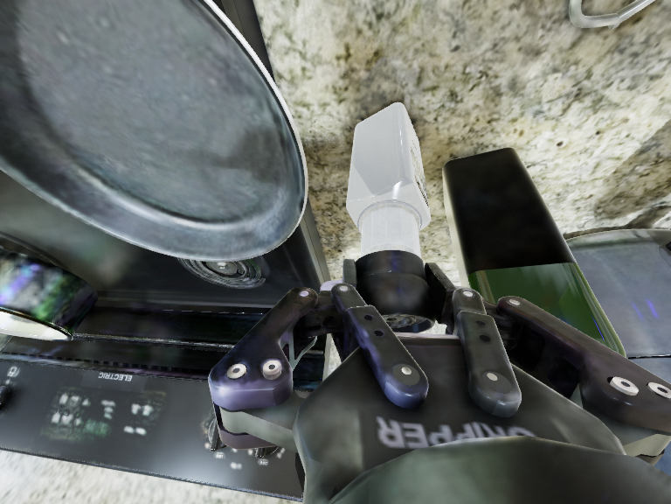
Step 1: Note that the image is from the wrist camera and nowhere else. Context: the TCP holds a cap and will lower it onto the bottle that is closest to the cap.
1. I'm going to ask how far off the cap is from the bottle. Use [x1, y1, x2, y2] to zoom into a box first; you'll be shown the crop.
[310, 190, 460, 340]
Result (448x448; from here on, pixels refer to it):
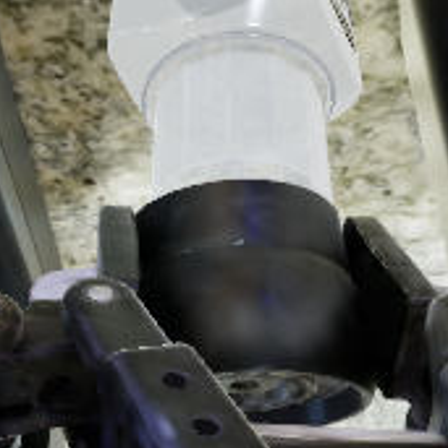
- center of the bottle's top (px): (238, 211)
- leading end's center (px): (230, 233)
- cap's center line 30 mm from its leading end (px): (242, 362)
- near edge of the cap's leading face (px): (229, 178)
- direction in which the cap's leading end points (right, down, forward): [0.02, -0.85, 0.52]
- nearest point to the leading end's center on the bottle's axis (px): (238, 236)
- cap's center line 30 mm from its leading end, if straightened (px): (232, 357)
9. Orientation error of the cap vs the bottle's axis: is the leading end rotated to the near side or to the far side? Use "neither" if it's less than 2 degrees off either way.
near side
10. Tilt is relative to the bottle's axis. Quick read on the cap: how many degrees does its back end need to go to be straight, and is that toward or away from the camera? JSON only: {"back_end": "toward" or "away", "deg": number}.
{"back_end": "toward", "deg": 6.0}
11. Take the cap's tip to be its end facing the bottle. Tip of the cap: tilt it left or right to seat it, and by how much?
Right by 3.9°
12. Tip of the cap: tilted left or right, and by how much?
Left by 3.9°
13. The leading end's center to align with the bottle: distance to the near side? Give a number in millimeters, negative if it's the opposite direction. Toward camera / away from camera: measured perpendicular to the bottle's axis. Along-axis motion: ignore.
-1.5
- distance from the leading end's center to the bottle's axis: 2.4 mm
